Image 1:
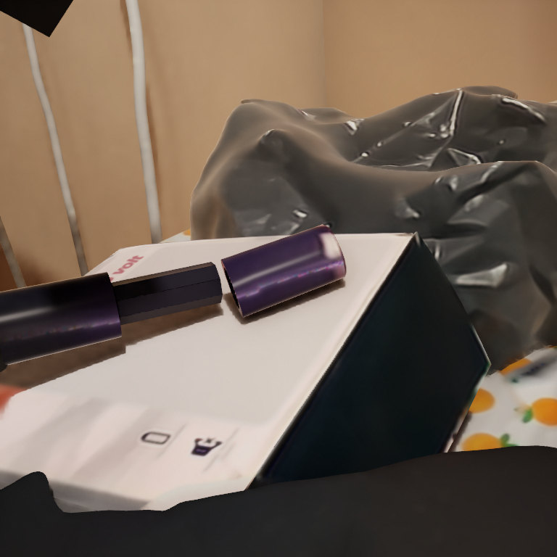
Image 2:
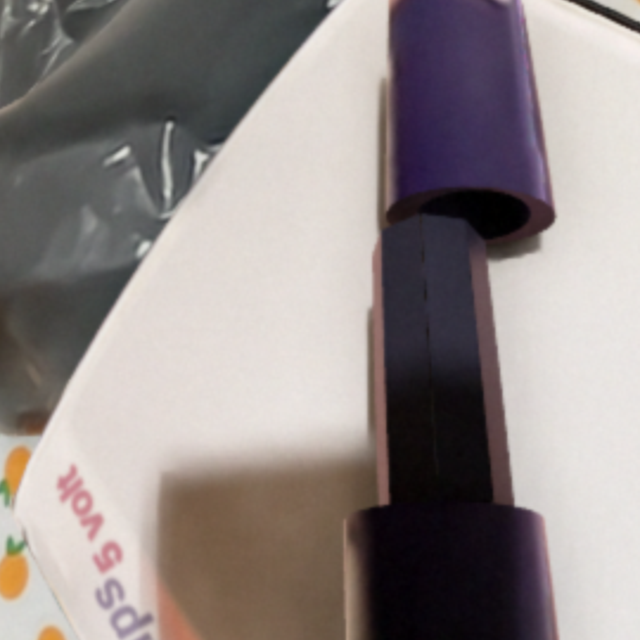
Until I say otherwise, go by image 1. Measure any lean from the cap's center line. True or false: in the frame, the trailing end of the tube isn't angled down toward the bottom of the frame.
True
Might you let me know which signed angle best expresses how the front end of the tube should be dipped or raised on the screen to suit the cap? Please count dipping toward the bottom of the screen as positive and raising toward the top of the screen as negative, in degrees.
-8°
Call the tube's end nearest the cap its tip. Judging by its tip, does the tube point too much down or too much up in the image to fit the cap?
down
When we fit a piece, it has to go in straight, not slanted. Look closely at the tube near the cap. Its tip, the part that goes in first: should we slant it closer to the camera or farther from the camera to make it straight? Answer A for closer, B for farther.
A
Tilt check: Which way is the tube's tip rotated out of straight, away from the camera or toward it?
The tip is rotated 10° away from the camera.
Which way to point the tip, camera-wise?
Toward the camera.
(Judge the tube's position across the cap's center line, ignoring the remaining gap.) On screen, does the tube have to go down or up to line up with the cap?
Down
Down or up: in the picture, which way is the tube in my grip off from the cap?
up
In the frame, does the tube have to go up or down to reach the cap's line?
It has to go down in the frame.
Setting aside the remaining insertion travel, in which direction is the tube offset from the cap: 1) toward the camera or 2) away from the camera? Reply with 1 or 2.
2
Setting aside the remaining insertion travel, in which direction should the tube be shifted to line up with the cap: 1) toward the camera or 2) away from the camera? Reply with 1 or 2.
1
